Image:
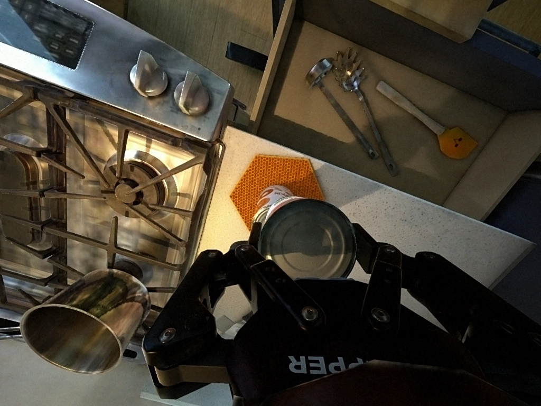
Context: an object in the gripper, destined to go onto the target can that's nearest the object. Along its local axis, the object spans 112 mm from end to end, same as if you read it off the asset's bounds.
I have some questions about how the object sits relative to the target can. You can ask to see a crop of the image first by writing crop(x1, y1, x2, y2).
crop(150, 120, 380, 350)
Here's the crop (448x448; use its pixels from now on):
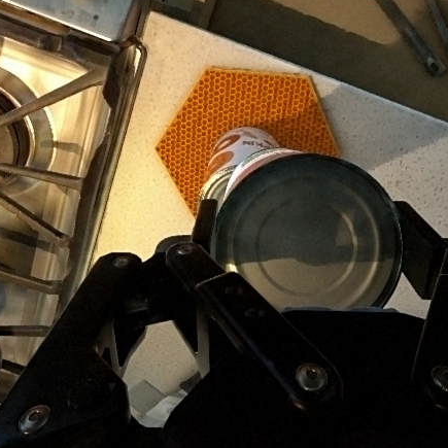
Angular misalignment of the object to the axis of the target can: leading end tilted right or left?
left
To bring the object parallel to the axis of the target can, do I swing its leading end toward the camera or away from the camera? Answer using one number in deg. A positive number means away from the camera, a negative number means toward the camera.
-16
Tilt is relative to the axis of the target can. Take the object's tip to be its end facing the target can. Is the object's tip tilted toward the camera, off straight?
No.
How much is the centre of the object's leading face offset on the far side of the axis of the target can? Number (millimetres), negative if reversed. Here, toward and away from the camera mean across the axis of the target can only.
-13
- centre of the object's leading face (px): (278, 201)
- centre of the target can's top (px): (246, 211)
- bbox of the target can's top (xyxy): [196, 164, 296, 254]
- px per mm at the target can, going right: 1.4
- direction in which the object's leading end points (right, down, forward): [0.01, -0.06, 1.00]
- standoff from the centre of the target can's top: 13 mm
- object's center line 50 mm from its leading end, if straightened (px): (285, 240)
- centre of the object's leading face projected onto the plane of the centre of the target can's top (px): (276, 193)
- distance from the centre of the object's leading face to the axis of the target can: 26 mm
